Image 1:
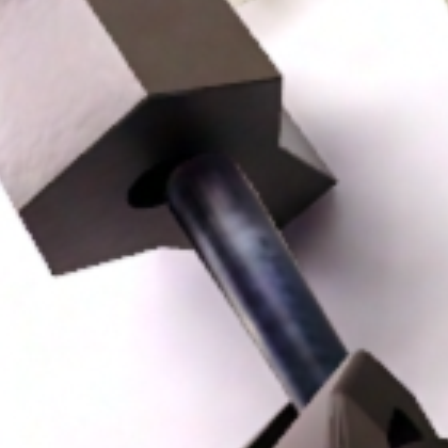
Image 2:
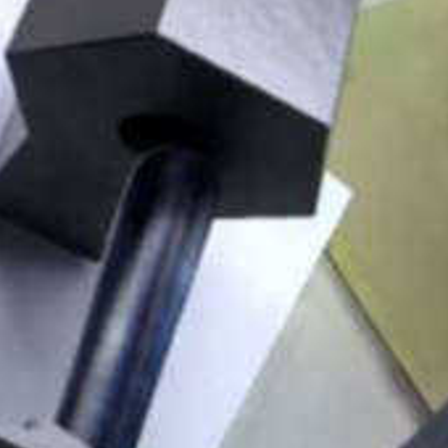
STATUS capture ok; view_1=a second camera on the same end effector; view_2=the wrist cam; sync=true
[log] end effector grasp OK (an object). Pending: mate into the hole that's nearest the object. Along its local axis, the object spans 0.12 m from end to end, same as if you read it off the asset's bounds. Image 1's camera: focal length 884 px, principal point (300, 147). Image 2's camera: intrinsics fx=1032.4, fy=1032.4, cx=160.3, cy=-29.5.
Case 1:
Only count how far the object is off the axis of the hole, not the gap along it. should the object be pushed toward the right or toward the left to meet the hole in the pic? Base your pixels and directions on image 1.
toward the left

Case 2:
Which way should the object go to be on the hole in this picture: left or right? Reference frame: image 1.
left

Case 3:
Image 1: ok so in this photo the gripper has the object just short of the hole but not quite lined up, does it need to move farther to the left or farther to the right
farther to the left
